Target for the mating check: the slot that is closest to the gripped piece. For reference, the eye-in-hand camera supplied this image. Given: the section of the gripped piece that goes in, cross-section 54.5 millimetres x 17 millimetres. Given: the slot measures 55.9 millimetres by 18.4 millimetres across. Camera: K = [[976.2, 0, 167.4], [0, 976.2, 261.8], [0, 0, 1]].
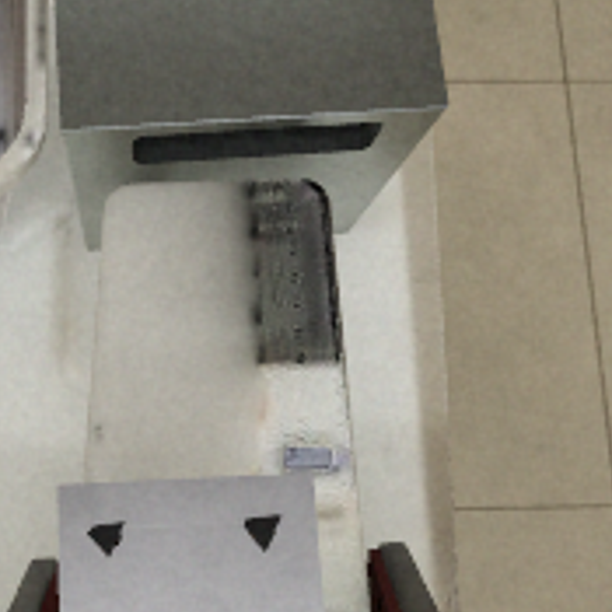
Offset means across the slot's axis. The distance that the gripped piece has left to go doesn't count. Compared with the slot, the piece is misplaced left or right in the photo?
Left
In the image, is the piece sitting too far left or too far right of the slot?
Left
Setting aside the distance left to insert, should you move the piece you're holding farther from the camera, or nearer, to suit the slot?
Nearer
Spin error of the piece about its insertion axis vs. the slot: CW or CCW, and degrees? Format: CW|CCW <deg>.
CCW 5.9
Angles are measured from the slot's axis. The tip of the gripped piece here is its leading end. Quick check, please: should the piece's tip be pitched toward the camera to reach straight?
Yes
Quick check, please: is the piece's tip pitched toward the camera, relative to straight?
No
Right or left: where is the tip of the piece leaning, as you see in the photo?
right
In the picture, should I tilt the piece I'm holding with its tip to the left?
Yes
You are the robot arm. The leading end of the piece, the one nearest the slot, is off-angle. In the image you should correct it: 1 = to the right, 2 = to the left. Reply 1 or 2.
2
